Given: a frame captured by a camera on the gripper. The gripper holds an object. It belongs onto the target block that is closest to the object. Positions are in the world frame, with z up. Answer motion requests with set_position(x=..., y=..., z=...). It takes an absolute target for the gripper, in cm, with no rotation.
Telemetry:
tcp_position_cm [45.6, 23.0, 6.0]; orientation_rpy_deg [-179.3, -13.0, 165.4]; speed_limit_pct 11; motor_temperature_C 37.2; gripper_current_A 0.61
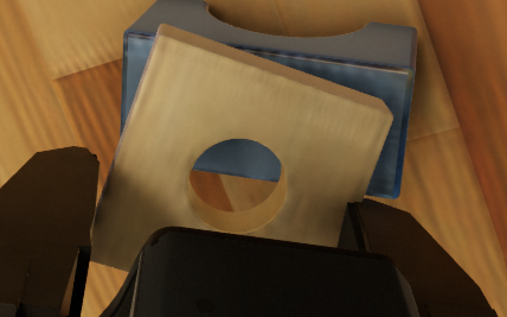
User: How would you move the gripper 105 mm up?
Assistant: set_position(x=45.6, y=23.0, z=16.5)
